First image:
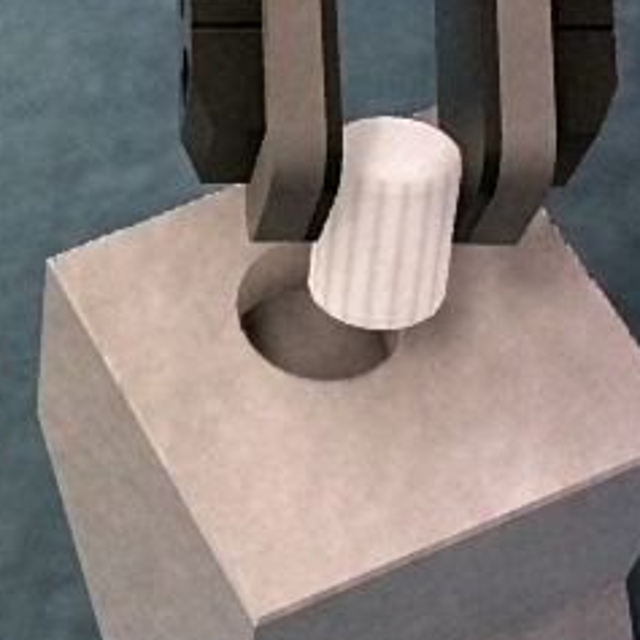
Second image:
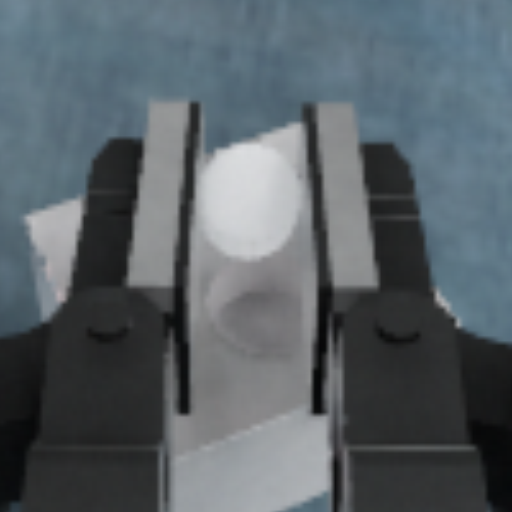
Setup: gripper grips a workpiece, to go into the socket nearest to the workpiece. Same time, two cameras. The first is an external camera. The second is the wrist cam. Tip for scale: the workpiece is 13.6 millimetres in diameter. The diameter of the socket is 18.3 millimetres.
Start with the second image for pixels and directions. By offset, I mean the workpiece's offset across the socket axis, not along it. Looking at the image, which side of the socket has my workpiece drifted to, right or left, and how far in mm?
Left, 3.6 mm
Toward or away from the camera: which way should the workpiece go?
Toward the camera
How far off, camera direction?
6.7 mm too far from the camera.
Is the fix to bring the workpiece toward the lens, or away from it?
Toward the lens, 6.7 mm.
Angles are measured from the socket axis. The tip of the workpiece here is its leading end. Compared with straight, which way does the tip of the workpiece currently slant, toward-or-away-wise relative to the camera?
Away from the camera
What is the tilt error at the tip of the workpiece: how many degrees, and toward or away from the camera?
26.6° away from the camera
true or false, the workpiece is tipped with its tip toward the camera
false
